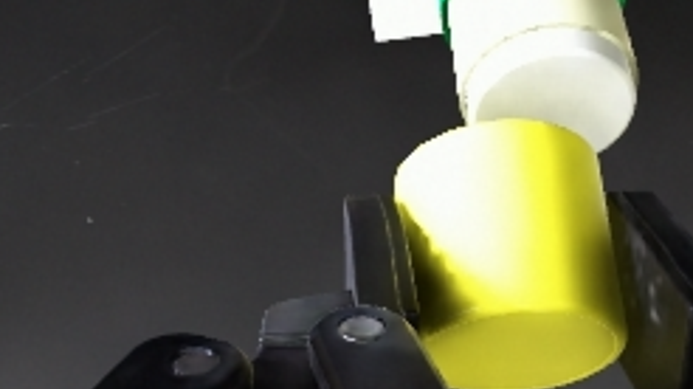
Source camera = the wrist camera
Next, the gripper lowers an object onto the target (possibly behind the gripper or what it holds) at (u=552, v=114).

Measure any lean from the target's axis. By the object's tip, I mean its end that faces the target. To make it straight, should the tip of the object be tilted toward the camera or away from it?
The tip should be tilted 10° away from the camera.
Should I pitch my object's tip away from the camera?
Yes.
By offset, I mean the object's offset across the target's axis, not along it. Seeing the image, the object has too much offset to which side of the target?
The left
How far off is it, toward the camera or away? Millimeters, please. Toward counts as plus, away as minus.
-3.9 mm
